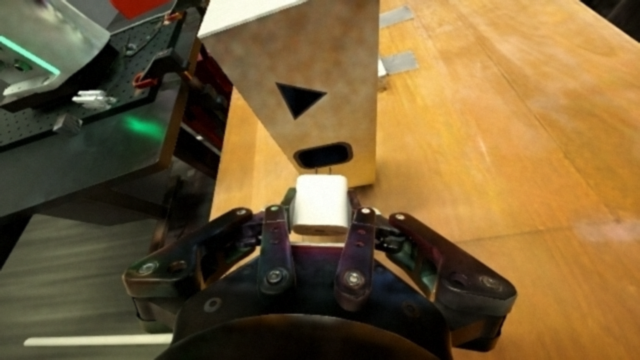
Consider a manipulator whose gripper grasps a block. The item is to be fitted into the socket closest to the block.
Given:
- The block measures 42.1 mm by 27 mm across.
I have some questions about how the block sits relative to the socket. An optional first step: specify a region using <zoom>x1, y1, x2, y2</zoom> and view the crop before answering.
<zoom>230, 100, 410, 280</zoom>
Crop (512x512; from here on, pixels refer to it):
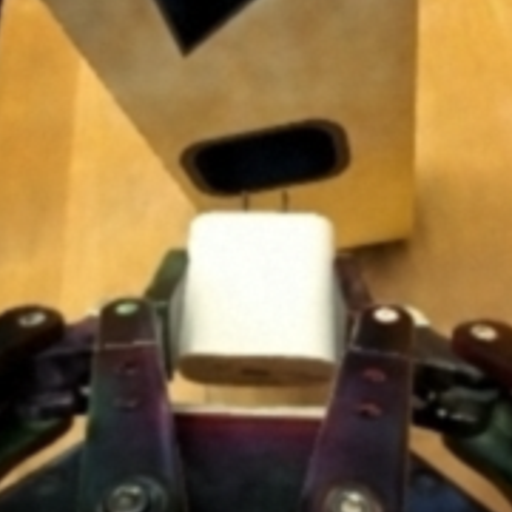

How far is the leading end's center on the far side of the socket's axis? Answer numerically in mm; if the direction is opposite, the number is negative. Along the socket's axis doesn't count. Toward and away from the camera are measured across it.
-6.4

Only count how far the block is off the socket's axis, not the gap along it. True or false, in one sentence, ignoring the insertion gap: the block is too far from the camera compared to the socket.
False, it is not too far from the camera.

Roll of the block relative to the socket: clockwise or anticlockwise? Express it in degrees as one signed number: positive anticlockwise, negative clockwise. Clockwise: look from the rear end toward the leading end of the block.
-10

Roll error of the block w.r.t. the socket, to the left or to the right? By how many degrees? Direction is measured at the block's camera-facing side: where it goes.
Right, 10 degrees

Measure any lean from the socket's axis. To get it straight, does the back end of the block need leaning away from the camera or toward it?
Away from the camera

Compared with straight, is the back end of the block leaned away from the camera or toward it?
Toward the camera

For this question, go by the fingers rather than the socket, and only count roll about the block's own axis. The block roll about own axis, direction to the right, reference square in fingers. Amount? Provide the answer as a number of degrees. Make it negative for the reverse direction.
-3

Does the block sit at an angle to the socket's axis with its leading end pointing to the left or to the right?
Right

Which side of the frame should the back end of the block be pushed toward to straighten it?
Right

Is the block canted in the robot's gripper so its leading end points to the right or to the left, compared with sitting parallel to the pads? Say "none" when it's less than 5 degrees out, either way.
none

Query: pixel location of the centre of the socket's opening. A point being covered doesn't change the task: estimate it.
(266, 162)

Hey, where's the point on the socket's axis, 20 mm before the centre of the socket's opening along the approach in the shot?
(271, 214)

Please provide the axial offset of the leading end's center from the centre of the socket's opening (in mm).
15.8 mm

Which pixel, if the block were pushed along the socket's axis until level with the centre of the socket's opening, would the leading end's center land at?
(261, 152)
